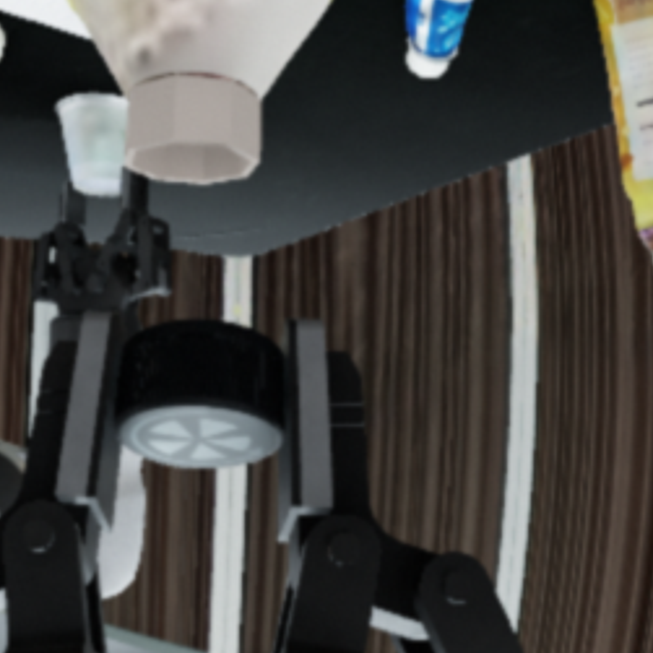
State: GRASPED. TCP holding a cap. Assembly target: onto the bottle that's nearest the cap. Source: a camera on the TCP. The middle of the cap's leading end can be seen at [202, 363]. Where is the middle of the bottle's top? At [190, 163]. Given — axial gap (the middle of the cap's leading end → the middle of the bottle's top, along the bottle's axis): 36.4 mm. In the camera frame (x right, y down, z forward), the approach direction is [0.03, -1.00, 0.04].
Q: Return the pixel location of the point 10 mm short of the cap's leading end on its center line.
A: [200, 410]
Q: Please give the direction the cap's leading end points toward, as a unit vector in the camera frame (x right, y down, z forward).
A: [0.05, -0.87, 0.49]
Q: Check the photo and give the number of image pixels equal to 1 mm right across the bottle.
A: 5.4
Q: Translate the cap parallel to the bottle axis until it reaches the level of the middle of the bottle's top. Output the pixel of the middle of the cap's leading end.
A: [208, 179]
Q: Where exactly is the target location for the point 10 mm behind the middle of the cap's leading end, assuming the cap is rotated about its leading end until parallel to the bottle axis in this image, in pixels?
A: [200, 415]
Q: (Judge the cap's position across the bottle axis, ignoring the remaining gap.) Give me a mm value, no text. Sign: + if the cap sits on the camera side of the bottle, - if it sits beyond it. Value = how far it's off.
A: -9.6
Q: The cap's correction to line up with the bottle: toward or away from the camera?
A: Toward
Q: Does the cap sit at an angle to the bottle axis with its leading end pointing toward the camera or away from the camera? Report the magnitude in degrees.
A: 27° away
